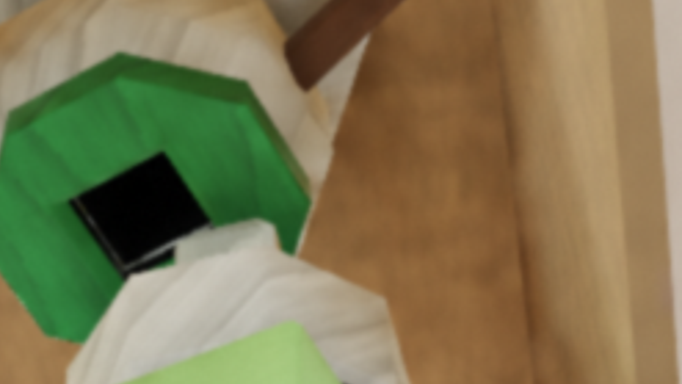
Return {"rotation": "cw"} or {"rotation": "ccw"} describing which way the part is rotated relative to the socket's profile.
{"rotation": "cw"}
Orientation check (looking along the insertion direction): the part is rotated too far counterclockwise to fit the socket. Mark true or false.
False
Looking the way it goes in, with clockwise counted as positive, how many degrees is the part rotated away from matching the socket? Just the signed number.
+14
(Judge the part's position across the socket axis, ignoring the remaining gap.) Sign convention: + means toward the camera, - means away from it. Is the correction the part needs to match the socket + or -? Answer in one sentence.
The correction is +.
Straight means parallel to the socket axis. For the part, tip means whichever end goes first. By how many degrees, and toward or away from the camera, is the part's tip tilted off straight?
4 degrees, toward the camera.
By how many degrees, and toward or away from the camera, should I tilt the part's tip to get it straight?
4 degrees, away from the camera.
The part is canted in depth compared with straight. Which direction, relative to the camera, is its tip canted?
Toward the camera
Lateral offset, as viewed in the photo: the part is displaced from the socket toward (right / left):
Right
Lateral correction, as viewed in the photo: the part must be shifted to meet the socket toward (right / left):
Left
